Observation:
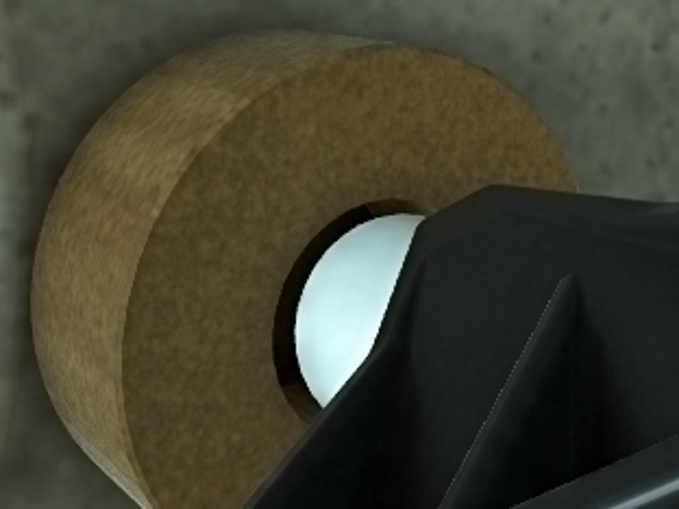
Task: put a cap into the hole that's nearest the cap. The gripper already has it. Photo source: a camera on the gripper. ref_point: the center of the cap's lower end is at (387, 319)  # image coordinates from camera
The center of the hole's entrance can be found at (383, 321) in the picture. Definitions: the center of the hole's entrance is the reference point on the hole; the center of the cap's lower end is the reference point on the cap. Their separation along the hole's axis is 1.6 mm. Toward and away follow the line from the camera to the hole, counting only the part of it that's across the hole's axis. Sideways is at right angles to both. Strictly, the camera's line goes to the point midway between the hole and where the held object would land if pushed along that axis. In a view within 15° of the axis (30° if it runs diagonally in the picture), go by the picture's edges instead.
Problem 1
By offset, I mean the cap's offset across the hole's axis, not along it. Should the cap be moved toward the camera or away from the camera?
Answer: away from the camera
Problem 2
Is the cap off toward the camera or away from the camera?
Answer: toward the camera
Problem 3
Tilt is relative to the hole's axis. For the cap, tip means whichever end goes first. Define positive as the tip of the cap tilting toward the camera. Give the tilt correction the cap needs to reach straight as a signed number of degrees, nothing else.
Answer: 4
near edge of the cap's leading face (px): (302, 279)
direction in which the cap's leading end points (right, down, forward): [-0.51, -0.02, 0.86]
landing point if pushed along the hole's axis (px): (381, 316)
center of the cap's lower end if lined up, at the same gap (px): (389, 324)
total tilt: 4°
